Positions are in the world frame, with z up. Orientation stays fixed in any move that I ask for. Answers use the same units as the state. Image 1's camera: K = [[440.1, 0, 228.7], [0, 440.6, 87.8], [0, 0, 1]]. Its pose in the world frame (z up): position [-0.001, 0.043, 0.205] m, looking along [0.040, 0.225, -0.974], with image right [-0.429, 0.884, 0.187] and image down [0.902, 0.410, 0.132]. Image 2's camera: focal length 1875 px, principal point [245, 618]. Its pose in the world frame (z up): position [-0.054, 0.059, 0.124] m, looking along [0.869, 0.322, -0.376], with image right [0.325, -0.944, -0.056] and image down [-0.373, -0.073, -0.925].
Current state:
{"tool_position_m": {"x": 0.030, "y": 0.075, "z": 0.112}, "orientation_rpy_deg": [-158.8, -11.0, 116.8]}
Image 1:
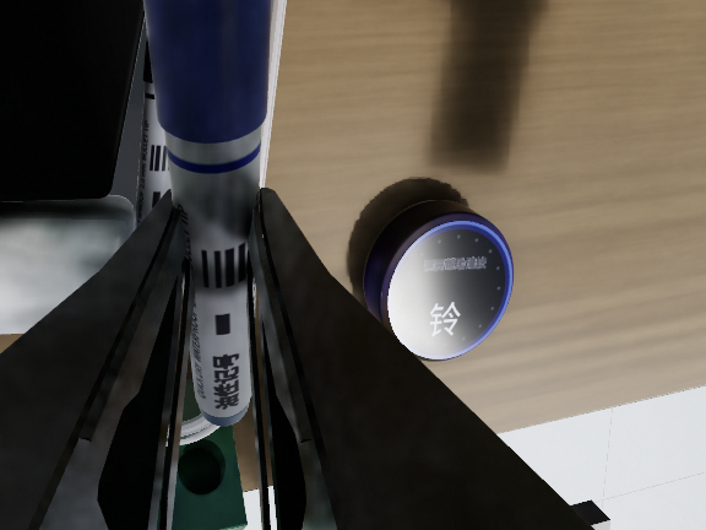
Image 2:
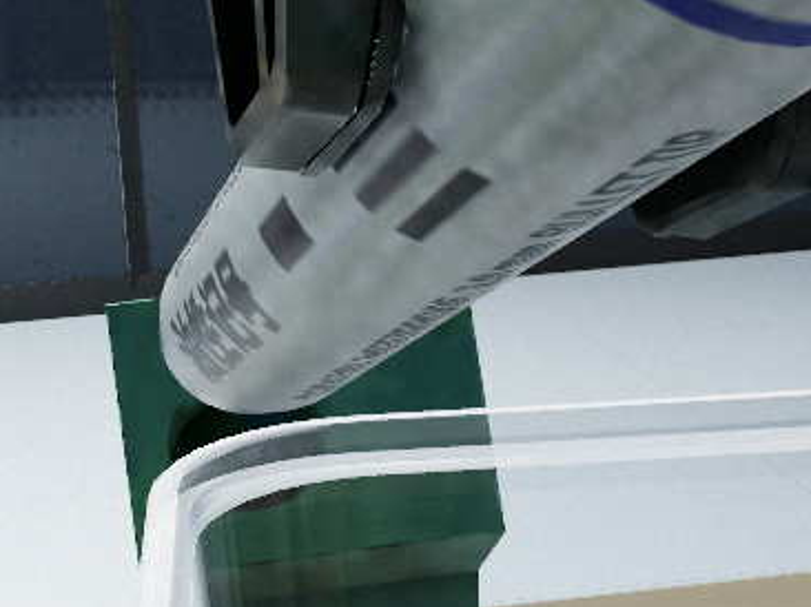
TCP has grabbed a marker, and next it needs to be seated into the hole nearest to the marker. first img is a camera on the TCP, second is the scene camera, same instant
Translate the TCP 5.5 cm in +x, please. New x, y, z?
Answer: {"x": 0.085, "y": 0.075, "z": 0.112}
